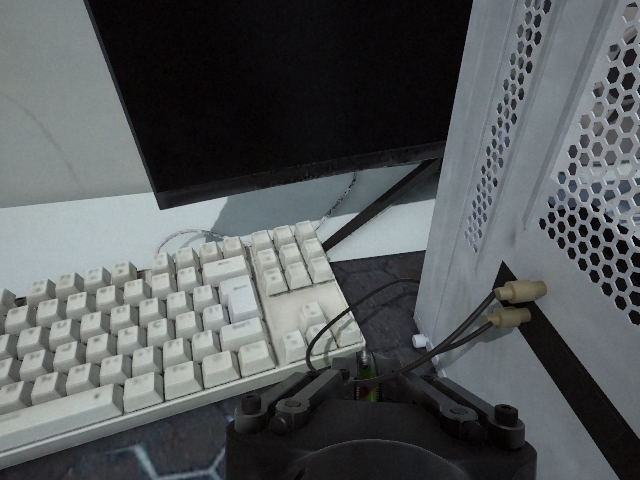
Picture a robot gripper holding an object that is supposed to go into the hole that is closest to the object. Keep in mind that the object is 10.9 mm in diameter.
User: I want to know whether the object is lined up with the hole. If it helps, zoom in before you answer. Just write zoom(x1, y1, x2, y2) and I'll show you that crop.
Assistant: zoom(320, 330, 420, 430)
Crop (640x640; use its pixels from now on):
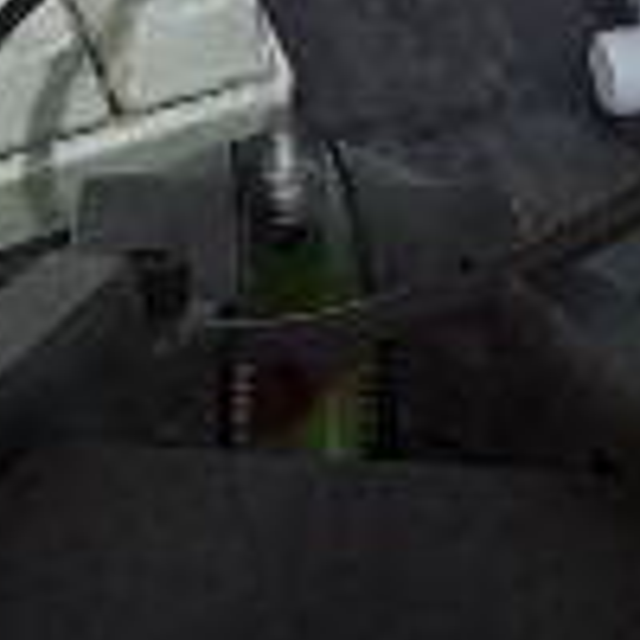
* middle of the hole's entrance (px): (244, 362)
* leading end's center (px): (279, 211)
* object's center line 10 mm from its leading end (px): (284, 140)
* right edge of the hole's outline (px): (323, 371)
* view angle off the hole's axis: 30°
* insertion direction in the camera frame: [0.03, 0.77, 0.63]
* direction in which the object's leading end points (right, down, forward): [0.02, 0.82, 0.57]
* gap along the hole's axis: 12.1 mm
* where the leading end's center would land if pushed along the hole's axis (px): (274, 284)
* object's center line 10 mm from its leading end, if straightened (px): (284, 148)
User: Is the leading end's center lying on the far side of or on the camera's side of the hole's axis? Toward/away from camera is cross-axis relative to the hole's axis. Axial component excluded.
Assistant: far side
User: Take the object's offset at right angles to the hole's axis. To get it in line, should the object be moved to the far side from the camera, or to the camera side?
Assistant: To the camera side, 8.5 mm.
